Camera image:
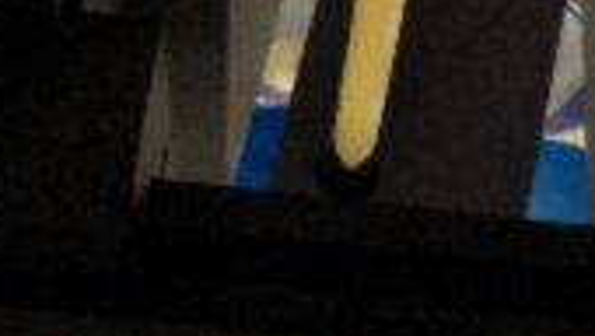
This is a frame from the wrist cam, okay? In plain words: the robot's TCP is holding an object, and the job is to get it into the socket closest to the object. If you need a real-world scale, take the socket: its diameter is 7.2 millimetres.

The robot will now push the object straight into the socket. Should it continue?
Not yet. Swing the object's tail end 7° to the near side, pivoting on its leading end. Then push it straight in.
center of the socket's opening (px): [348, 168]
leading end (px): [351, 160]
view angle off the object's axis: 27°
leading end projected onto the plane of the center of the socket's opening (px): [350, 164]
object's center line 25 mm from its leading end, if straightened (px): [368, 73]
